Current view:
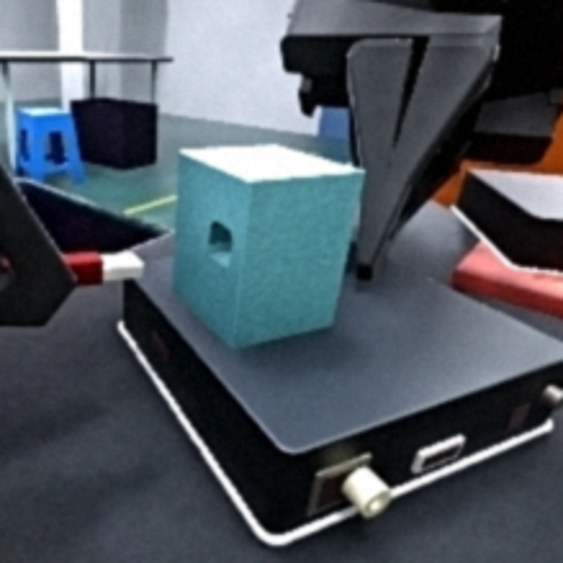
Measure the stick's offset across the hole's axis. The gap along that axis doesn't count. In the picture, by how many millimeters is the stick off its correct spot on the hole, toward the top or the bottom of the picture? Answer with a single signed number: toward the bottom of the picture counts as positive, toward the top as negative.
+2.6 mm
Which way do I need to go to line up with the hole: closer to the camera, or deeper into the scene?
Closer to the camera.
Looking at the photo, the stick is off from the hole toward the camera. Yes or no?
No
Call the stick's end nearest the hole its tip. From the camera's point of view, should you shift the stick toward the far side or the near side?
The near side
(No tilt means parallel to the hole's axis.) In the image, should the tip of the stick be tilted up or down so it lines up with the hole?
up
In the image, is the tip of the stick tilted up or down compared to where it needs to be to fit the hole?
down
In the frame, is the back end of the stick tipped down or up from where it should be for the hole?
up
